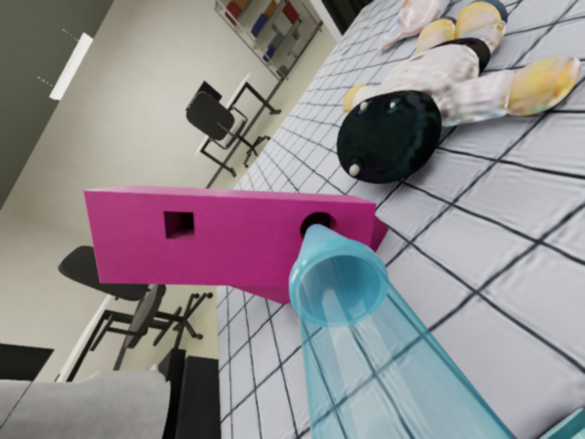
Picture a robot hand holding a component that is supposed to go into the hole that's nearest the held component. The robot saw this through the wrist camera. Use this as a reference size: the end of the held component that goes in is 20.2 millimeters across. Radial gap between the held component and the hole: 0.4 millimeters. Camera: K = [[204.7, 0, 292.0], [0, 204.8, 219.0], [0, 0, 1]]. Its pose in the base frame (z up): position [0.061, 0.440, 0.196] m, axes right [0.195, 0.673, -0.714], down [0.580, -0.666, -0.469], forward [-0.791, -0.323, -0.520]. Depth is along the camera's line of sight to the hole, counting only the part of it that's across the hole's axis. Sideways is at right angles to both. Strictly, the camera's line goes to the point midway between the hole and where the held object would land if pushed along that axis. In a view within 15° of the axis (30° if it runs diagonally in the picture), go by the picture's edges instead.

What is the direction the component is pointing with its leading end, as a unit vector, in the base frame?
[-0.95, -0.11, -0.29]
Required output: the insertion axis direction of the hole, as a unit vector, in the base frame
[-0.91, -0.19, -0.36]
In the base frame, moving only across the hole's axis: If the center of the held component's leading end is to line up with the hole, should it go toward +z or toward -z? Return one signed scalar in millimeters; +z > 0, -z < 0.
-1
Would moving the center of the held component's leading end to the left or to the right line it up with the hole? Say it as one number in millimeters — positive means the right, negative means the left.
2
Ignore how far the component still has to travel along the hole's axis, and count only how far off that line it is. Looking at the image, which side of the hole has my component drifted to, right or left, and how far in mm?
Left, 2 mm
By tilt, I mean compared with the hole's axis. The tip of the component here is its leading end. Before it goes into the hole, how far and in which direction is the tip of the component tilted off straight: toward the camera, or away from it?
6° toward the camera
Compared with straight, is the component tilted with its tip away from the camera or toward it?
It's tilted with its tip toward the camera.
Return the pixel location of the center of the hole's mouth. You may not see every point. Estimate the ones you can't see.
[319, 230]
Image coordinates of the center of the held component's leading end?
[316, 233]
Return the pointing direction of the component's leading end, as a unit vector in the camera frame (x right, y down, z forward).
[-0.06, -0.34, 0.94]
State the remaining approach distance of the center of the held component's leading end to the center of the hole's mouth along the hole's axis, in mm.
2 mm
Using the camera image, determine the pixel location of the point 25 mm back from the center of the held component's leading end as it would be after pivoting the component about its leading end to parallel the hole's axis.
[326, 251]
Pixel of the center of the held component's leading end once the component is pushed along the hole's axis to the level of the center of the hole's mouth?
[315, 232]
